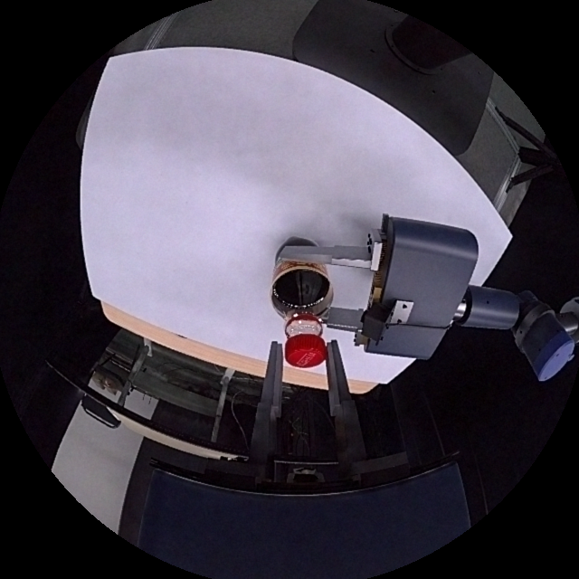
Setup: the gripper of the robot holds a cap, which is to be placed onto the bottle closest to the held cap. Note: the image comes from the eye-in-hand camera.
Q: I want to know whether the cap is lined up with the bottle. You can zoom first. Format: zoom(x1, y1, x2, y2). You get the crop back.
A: zoom(240, 280, 340, 380)
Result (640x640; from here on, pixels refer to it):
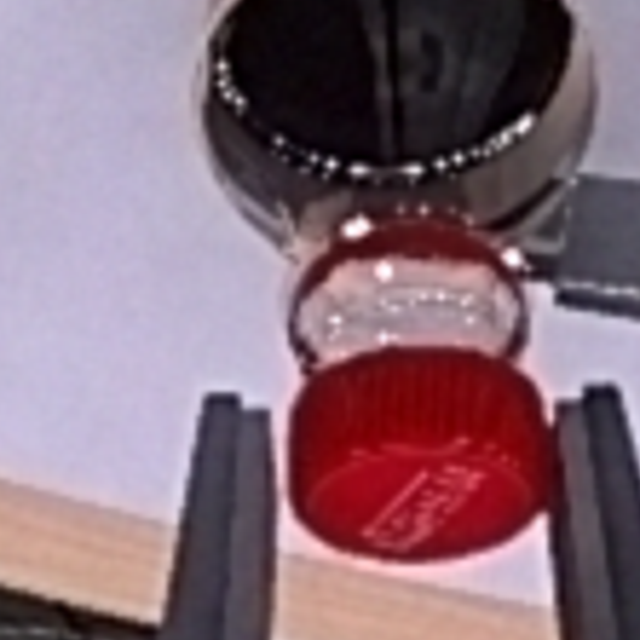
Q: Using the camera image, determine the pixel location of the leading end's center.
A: [417, 417]
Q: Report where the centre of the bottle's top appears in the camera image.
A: [413, 405]
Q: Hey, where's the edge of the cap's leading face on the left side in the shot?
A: [288, 421]
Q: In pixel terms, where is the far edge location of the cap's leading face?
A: [420, 483]
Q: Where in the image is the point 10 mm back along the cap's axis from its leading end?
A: [419, 490]
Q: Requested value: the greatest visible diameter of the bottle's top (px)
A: 212
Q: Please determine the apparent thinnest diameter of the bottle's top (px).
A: 135
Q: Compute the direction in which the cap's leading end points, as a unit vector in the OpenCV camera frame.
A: [0.02, -0.65, 0.76]
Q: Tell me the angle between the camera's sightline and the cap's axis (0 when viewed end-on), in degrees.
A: 56
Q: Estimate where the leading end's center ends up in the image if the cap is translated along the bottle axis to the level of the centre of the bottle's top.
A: [415, 394]
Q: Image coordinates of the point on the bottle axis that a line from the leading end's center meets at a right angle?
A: [414, 427]
